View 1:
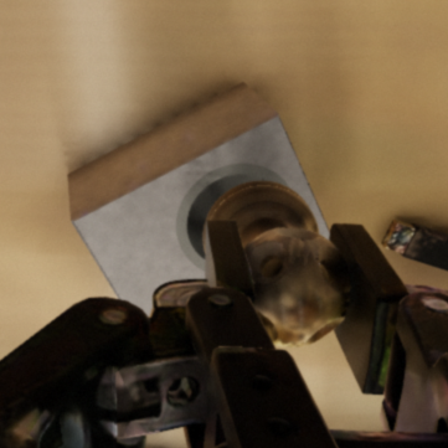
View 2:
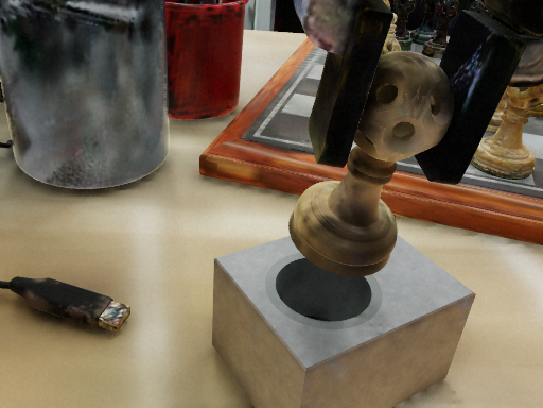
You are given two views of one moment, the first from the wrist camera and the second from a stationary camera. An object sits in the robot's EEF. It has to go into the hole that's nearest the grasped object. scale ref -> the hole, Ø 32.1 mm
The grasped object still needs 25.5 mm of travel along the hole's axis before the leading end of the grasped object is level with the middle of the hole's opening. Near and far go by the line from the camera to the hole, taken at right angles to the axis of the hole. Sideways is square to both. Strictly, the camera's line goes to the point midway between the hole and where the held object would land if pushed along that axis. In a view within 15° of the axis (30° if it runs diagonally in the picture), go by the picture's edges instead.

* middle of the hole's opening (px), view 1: x=236, y=222
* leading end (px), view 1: x=258, y=236
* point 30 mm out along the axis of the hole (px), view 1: x=263, y=266
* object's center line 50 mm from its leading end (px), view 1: x=293, y=294
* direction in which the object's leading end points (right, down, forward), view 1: [0.04, -0.21, 0.98]
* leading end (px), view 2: x=339, y=236
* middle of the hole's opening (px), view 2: x=323, y=286
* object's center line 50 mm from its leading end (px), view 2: x=403, y=90
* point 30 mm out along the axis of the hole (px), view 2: x=336, y=210
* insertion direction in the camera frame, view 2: [-0.08, 0.85, 0.52]
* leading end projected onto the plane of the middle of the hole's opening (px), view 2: x=328, y=301
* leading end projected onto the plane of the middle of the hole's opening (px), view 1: x=236, y=201

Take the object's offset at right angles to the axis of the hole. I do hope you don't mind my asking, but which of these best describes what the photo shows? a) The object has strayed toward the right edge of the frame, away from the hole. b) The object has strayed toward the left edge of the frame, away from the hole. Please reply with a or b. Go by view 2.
a

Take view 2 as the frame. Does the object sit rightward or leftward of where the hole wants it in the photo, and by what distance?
Rightward, 2.3 mm

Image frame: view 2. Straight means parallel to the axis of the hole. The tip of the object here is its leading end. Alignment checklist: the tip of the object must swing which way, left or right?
right

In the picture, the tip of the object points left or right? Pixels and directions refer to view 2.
left

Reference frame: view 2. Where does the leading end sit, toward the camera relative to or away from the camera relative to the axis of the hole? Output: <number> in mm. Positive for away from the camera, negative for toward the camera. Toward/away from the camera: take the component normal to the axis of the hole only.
-6.7

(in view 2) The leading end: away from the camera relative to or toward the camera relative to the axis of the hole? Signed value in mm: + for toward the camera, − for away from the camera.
6.7

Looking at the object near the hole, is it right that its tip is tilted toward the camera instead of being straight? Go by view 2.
No

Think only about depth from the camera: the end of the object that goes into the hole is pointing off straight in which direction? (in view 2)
Away from the camera
